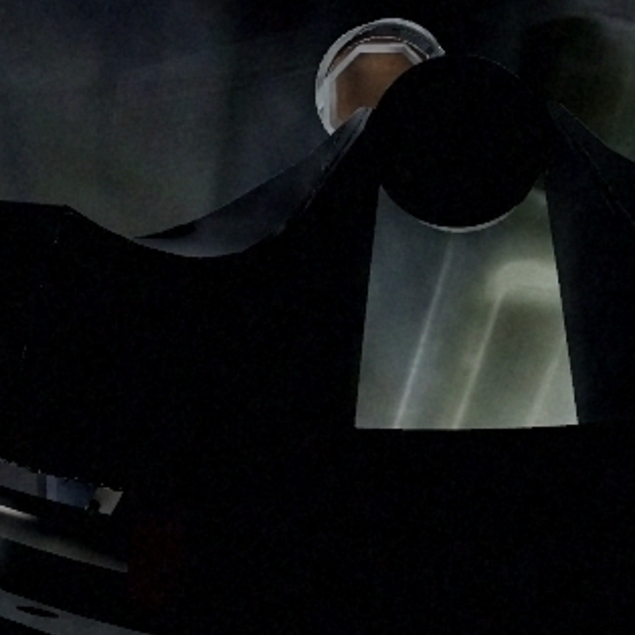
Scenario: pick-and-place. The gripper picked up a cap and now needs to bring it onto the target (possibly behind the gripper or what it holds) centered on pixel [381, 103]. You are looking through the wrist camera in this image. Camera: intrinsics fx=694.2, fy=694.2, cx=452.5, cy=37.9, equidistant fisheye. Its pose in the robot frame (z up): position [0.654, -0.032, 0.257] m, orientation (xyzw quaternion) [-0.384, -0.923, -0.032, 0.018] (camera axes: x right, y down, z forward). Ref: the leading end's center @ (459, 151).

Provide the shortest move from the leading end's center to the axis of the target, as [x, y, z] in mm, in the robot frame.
[7.1, -19.2, 0.0]

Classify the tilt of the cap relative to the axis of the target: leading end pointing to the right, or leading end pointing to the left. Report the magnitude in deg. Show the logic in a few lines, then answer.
Leading end at (459, 151)
10 mm back along its center line: (458, 144)
If it were straight, that would be at (462, 161)
The difference has a component of 4.3 px to the left
At about 4.67 px/mm, that's 4.3 / 4.67 = 0.9 mm
Its tail end leans asin(0.9 / 10) = 5° that way, so its leading end points to the right
Answer: 5° right

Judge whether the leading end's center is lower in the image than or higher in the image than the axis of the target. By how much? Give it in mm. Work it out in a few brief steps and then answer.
Leading end at (459, 151), target at (381, 103)
Gap along the axis ≈ 19.0 mm
Pushed straight on, it lands at (454, 136)
Its miss has a component of 33.0 px toward the bottom of the picture
Scale that way ≈ 3.88 px/mm
Offset = 33.0 / 3.88 = 8.5 mm
Answer: 8.5 mm lower

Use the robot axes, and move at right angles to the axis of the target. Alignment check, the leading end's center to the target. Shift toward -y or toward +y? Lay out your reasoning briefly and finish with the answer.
Move to the right ≈ -18.6 mm, along [-0.71, 0.71, 0.00]
Move toward the bottom of the picture ≈ -8.5 mm, along [0.71, 0.71, 0.00]
y: -18.6 × 0.71 + -8.5 × 0.71 = -19.2 mm
Answer: -y

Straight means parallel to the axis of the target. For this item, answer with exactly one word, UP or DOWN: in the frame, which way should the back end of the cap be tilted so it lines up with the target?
DOWN

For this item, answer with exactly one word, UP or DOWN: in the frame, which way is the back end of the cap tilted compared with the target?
UP

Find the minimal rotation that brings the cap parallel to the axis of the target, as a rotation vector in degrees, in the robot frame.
[-18, 11, 0]
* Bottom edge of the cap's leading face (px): (458, 232)
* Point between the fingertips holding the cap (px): (456, 98)
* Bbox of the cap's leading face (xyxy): [379, 73, 540, 231]
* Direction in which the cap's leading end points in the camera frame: [0.04, 0.31, 0.95]
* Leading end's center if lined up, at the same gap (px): (377, 115)
